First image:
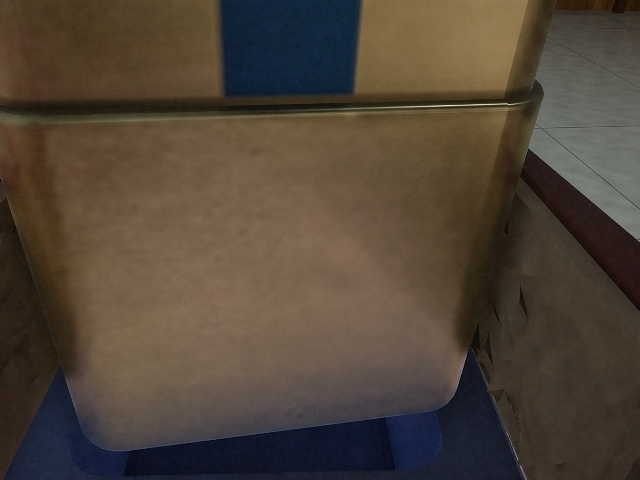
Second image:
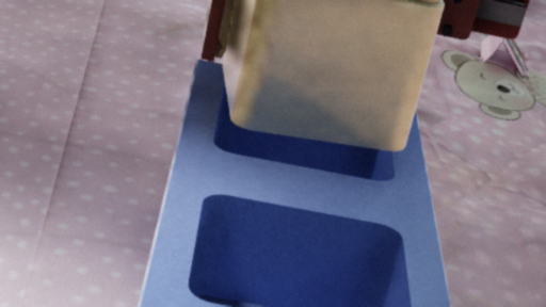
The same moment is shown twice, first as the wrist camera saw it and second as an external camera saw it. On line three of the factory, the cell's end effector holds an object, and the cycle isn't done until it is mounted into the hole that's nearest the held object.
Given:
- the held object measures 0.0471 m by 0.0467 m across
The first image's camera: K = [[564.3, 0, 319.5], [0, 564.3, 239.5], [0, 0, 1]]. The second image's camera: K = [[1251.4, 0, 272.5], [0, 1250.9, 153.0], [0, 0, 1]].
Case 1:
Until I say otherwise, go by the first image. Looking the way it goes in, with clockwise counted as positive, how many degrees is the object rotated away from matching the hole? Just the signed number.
-7
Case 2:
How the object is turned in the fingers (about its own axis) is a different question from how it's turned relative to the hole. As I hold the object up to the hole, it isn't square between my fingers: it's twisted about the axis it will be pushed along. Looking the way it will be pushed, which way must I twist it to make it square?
Clockwise
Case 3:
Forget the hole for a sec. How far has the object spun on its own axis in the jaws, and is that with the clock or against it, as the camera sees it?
8 degrees against the clock
